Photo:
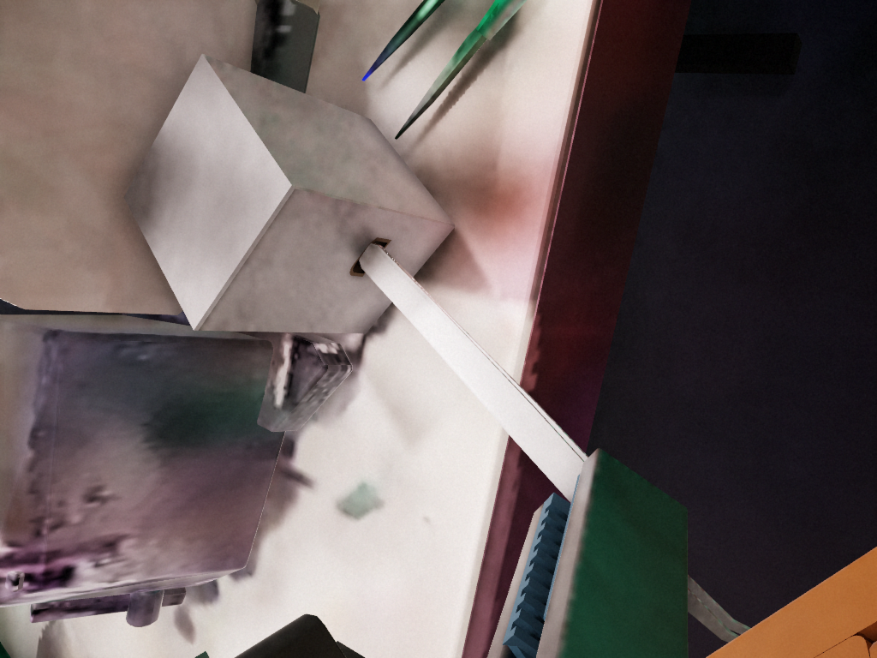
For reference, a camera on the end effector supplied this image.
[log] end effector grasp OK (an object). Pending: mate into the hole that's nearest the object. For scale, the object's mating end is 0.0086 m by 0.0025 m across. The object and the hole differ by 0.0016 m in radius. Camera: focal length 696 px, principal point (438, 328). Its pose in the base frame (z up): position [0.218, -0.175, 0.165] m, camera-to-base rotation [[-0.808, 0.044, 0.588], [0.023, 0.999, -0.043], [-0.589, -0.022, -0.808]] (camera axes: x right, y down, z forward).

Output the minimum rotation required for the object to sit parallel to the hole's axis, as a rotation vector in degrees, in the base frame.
[6, 5, -4]
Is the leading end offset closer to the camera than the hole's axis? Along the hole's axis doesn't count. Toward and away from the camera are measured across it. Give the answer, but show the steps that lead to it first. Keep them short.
Leading end at (366, 251), hole at (368, 257)
Gap along the axis ≈ 0.5 mm
Pushed straight in, it lands at (365, 250)
Its miss has a component of 7.6 px closer to the camera
Scale that way ≈ 2.02 px/mm
Offset = 7.6 / 2.02 = 3.8 mm
=> Yes
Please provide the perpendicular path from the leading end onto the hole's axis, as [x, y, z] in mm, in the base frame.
[1.7, 1.4, -3.1]
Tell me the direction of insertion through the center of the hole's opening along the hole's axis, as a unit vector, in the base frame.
[0.64, -0.77, 0.00]
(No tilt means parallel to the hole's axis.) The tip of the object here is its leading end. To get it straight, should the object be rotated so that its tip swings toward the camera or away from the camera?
Away from the camera
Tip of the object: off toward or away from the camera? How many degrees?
Toward, 5°
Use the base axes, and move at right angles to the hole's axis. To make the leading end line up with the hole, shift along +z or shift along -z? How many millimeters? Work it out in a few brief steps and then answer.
Move right ≈ -0.4 mm, along [-0.67, -0.56, -0.49]
Move farther from the camera ≈ 3.7 mm, along [0.37, 0.31, -0.87]
z: -0.4 × -0.49 + 3.7 × -0.87 = -3.0 mm
=> 3.0 mm -z
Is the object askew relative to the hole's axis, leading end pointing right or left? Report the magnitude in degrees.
8° left
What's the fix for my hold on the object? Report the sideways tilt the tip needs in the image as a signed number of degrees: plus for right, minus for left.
8°
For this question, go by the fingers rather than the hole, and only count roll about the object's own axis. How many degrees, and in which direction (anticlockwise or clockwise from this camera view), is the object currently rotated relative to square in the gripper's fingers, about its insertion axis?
11°, clockwise
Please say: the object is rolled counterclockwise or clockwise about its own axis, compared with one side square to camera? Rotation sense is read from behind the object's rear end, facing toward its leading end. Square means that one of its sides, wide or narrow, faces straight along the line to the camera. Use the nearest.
Counterclockwise
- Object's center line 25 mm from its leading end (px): (427, 316)
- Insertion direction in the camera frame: [-0.53, -0.74, 0.41]
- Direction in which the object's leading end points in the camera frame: [-0.65, -0.69, 0.31]
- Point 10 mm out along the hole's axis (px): (387, 283)
